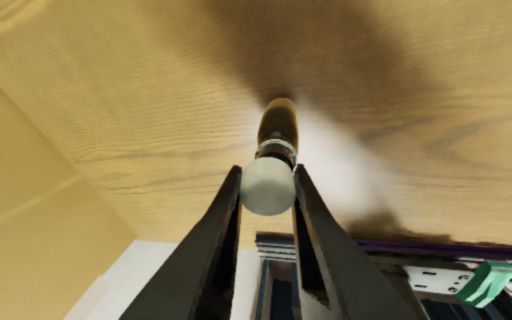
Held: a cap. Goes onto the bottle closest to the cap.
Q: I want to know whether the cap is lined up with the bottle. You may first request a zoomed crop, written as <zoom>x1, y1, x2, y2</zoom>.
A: <zoom>200, 130, 300, 230</zoom>
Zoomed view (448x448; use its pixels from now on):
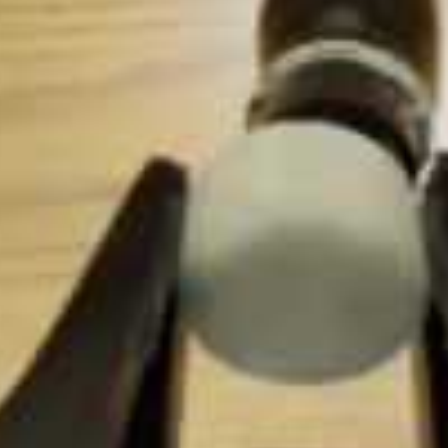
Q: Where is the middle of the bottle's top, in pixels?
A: [329, 177]
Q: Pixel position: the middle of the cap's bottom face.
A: [300, 216]
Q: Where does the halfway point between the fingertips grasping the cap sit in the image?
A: [299, 176]
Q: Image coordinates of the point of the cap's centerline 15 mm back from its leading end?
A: [301, 301]
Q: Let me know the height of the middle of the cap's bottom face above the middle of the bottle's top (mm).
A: 8.6 mm
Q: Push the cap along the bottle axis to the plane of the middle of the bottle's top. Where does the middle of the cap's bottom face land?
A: [308, 179]
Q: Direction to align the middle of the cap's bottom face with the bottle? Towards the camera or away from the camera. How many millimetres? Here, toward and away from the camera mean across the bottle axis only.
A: Towards, 0.9 mm
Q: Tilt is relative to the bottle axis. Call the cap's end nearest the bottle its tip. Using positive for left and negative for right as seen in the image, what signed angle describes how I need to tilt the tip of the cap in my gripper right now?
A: -8°
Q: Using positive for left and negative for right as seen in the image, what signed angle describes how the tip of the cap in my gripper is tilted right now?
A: 8°
